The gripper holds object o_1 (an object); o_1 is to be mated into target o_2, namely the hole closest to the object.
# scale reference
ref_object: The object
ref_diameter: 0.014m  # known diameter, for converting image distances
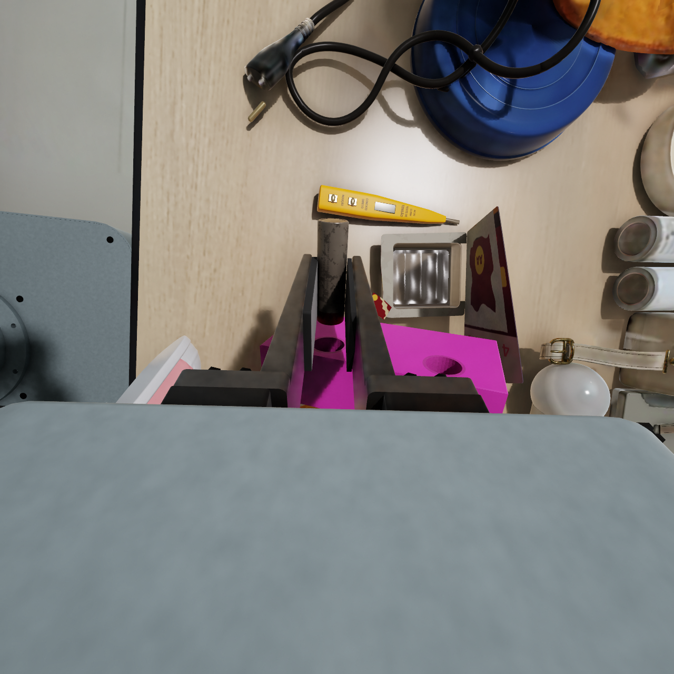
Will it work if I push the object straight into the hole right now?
Not yet. Shift the object 2 mm away from the camera. Then guide it straight in.

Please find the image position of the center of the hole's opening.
[328, 344]

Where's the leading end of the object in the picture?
[330, 322]

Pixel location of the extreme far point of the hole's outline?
[328, 337]

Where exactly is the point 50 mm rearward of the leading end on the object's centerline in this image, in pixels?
[333, 220]

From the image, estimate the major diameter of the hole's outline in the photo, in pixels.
32 px

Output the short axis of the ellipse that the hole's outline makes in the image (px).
15 px

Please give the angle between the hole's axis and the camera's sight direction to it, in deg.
63°

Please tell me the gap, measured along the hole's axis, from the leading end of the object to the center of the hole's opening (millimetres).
14 mm

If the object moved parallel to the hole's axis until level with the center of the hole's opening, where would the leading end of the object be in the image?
[329, 346]

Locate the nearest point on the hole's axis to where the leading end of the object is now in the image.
[328, 320]

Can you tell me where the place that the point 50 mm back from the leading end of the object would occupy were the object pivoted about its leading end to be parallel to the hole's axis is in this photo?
[331, 220]

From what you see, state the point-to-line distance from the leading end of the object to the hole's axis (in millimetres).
2 mm
